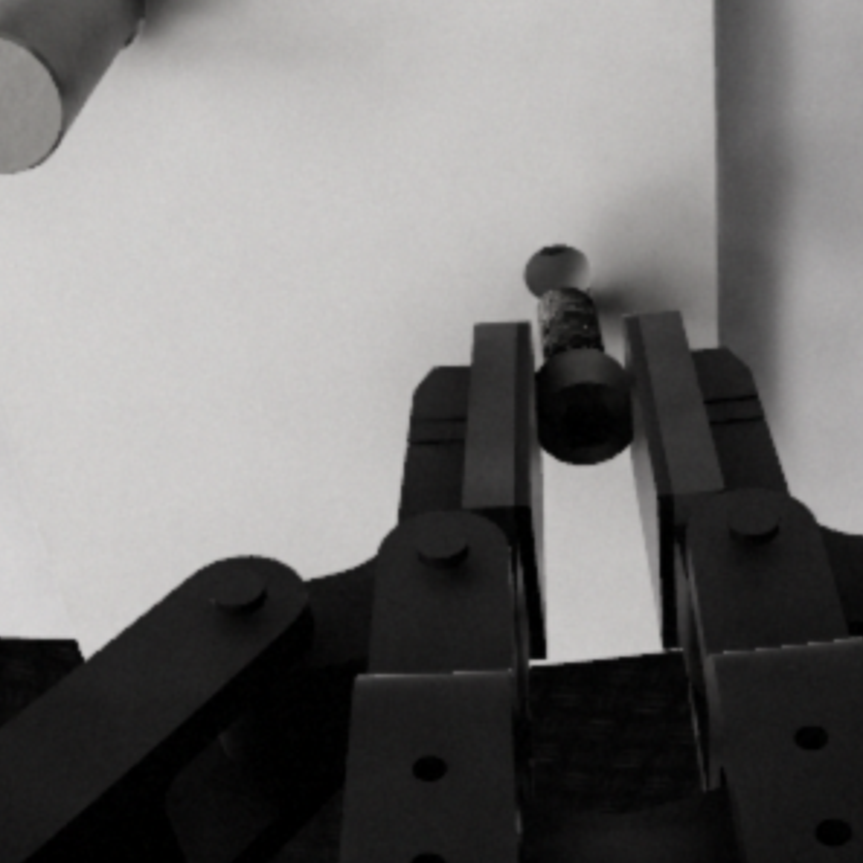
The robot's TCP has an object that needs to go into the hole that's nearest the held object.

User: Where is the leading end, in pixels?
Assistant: (566, 310)

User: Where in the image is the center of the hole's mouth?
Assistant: (558, 274)

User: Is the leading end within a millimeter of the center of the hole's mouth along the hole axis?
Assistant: Yes

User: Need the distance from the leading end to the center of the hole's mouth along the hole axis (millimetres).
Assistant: 0 mm

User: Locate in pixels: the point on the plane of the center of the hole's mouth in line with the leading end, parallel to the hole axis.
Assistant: (565, 308)

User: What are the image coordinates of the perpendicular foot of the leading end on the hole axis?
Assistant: (558, 276)

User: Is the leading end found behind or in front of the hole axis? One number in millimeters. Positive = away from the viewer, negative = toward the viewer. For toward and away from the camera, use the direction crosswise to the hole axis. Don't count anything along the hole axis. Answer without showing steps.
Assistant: 5

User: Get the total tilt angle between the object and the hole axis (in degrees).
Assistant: 1°
